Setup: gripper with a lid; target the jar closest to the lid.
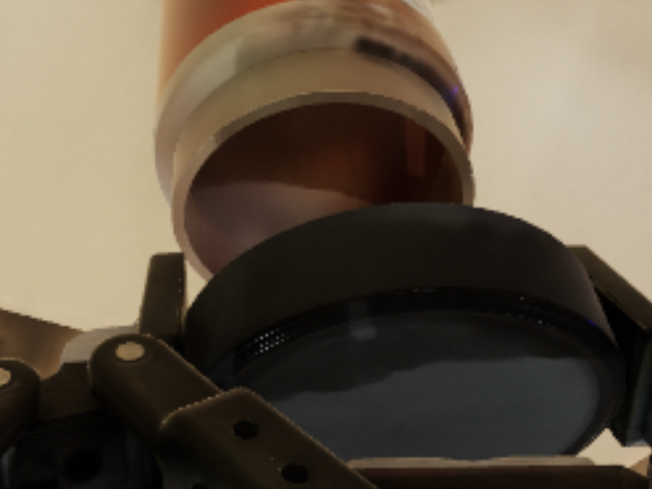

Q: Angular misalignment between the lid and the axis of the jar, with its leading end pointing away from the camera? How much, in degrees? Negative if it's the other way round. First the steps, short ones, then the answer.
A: If it were straight, the lid would be seen about 53° from end-on
It's seen about 56° from end-on
Its rear end leans 56 - 53 = 3° away from the camera, so its leading end points toward the camera
So: -3
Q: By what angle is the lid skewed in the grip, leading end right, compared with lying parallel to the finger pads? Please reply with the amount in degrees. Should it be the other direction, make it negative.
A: 0
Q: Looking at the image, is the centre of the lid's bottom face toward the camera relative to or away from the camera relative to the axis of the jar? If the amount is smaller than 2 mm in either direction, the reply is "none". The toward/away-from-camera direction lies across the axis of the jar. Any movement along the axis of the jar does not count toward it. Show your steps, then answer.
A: Leading end at (380, 343), jar at (321, 216)
Gap along the axis ≈ 37.0 mm
Pushed straight on, it lands at (352, 207)
Its miss has a component of 3.5 px toward the camera
Scale that way ≈ 3.31 px/mm
Offset = 3.5 / 3.31 = 1.1 mm
So: none
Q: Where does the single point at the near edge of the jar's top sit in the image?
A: (296, 94)
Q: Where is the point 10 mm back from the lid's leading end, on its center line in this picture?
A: (390, 390)
